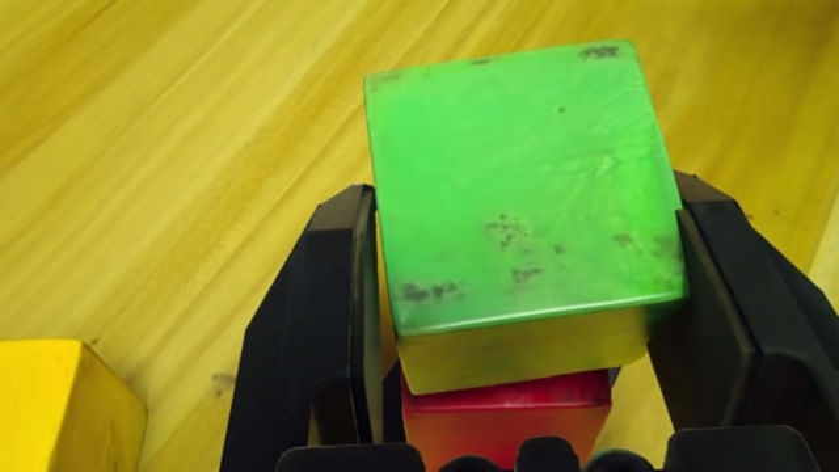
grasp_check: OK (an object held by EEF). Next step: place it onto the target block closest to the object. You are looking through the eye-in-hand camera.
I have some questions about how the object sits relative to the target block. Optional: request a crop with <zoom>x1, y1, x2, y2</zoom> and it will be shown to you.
<zoom>330, 12, 790, 472</zoom>
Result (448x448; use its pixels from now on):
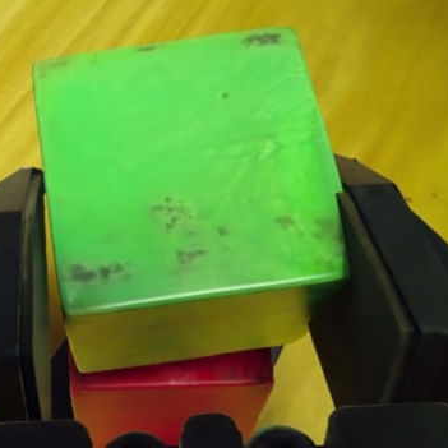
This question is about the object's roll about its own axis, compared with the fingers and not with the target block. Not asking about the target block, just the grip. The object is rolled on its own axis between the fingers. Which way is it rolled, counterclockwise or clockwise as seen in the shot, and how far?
Counterclockwise, 6°
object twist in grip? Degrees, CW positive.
-6°
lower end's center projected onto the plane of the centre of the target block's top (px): x=166, y=291
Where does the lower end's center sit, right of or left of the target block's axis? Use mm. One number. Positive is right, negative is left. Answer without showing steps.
0.3
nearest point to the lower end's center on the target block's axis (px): x=167, y=255
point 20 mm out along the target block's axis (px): x=169, y=240
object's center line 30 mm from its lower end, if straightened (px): x=180, y=151
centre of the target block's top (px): x=164, y=292
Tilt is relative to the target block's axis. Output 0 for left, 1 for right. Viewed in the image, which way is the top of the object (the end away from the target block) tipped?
1
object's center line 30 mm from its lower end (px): x=182, y=185
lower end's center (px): x=169, y=254
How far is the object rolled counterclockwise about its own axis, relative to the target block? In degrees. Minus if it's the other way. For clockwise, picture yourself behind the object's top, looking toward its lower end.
6
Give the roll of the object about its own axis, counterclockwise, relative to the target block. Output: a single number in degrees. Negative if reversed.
6
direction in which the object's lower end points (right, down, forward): [0.04, 0.39, 0.92]
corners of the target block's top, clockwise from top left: x=67, y=216, x=247, y=208, x=278, y=382, x=68, y=389
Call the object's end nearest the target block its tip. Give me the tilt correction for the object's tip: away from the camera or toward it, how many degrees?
Toward the camera, 11°
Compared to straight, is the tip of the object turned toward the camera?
No
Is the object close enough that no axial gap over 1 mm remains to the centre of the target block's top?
no
